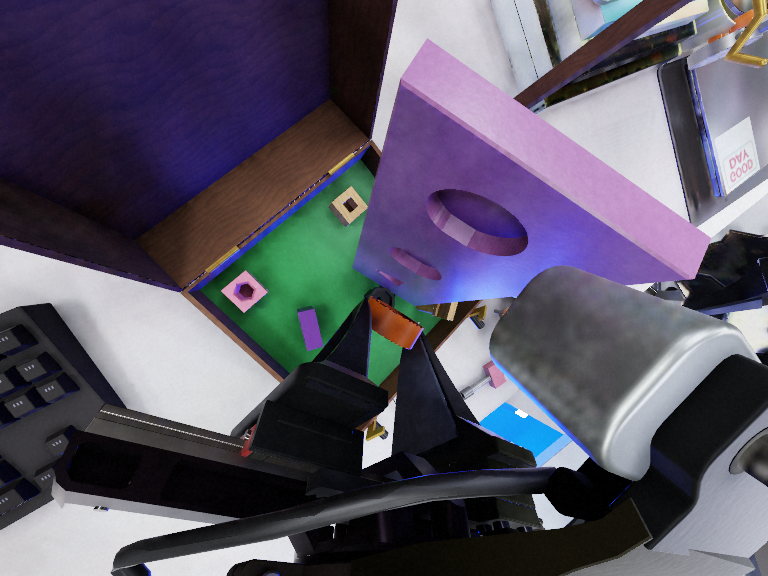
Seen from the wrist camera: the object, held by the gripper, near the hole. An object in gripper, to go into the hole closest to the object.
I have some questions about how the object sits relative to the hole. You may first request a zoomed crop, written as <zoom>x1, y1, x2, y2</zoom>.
<zoom>320, 180, 510, 370</zoom>
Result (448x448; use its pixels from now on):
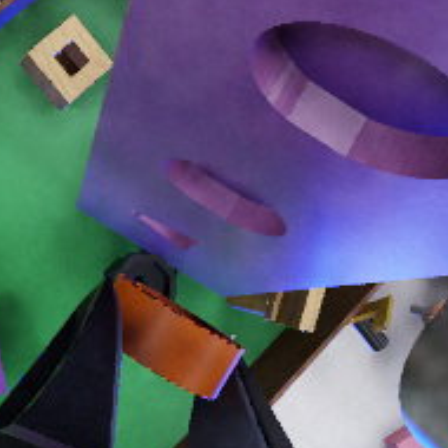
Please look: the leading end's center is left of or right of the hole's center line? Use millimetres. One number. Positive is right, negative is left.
4.9
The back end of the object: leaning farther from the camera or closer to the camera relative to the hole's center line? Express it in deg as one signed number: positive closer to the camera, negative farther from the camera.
-8.7
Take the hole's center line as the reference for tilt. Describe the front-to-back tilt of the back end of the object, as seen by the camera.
Leaning away from the camera
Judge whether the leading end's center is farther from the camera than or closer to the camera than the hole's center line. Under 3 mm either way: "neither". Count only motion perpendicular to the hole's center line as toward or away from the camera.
closer
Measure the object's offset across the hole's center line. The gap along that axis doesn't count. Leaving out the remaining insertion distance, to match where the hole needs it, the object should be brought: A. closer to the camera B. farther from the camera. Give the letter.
B
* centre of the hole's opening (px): [223, 198]
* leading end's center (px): [182, 310]
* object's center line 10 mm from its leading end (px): [159, 348]
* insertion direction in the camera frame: [0.51, -0.85, 0.15]
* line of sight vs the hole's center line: 74.6°
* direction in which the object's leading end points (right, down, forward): [0.52, -0.85, -0.01]
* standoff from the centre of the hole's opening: 30.4 mm
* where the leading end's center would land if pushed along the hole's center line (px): [247, 198]
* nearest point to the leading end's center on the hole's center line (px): [161, 303]
